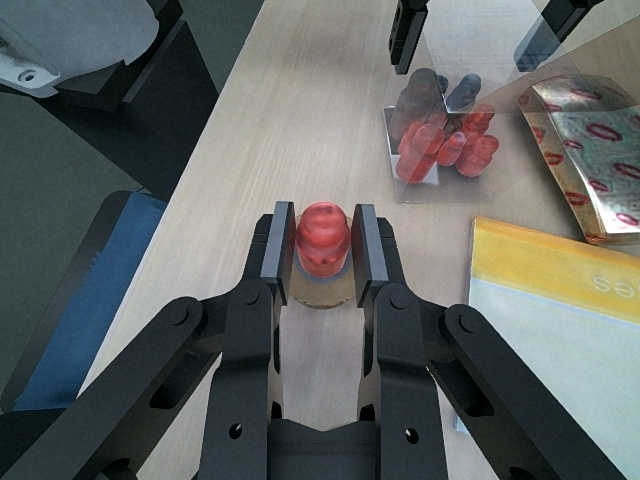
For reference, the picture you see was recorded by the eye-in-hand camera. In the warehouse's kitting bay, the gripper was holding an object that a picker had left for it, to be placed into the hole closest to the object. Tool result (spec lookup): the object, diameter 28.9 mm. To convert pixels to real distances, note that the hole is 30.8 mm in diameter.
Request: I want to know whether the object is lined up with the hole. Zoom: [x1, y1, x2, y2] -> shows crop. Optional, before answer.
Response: [240, 190, 360, 310]
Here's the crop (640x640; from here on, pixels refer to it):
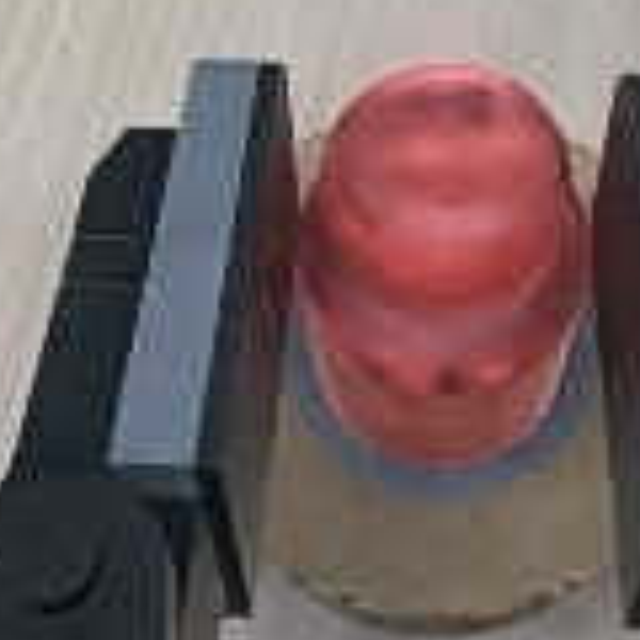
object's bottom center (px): (439, 349)
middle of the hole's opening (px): (440, 341)
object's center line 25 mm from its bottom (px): (442, 275)
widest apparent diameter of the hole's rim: 256 px
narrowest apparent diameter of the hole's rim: 244 px
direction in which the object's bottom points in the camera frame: [0.00, 0.35, 0.94]
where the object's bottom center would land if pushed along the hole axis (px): (438, 355)
